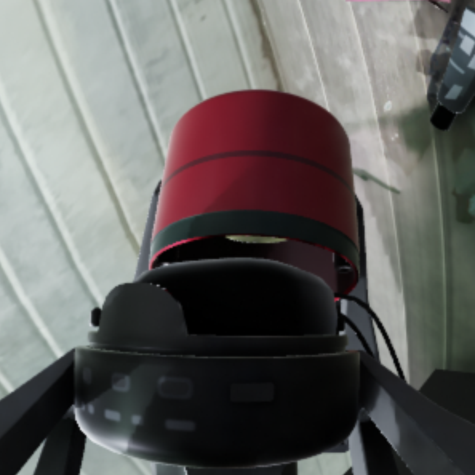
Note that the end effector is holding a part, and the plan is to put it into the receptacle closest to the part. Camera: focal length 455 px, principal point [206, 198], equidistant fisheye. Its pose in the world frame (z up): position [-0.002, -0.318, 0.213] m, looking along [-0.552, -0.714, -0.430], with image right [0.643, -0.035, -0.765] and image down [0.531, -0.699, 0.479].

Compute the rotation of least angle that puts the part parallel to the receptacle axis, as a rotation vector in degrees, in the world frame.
[-11, -3, 9]

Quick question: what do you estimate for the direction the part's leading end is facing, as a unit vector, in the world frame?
[-0.66, 0.45, -0.60]

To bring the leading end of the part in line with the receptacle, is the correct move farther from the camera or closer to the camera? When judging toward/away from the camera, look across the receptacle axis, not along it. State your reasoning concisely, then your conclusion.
Leading end at [234, 265], receptacle at [253, 281]
Gap along the axis ≈ 7.1 mm
Pushed straight in, it lands at [236, 240]
Its miss has a component of 40.1 px closer to the camera
Scale that way ≈ 1.41 px/mm
Offset = 40.1 / 1.41 = 28.4 mm
Final answer: Farther

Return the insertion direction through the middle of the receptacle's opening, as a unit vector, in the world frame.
[-0.68, 0.22, -0.70]

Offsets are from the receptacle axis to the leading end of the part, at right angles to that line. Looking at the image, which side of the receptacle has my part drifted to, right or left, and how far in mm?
Left, 5.4 mm

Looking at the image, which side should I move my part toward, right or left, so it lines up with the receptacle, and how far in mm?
Right, 5.4 mm

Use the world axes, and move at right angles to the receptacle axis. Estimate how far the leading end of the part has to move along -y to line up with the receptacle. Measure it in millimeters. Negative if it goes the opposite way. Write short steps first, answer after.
Move right ≈ 5.4 mm, along [0.72, -0.01, -0.69]
Move farther from the camera ≈ 28.5 mm, along [-0.16, -0.98, -0.16]
y: 5.4 × -0.01 + 28.5 × -0.98 = -28.0 mm
Final answer: 28.0

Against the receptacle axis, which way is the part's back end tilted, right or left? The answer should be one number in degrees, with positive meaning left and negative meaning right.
-3

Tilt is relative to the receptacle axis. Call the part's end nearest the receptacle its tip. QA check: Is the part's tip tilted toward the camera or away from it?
The tip is tilted 14° toward the camera.

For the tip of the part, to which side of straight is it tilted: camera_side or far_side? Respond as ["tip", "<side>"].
["tip", "camera_side"]

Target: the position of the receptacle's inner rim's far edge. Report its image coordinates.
[249, 312]

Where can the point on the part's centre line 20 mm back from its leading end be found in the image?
[233, 346]

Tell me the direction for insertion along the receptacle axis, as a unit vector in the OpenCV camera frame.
[0.10, -0.85, 0.52]

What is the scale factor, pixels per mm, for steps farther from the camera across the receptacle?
1.2

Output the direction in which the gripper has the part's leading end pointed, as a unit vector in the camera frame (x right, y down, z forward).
[0.02, -0.95, 0.30]
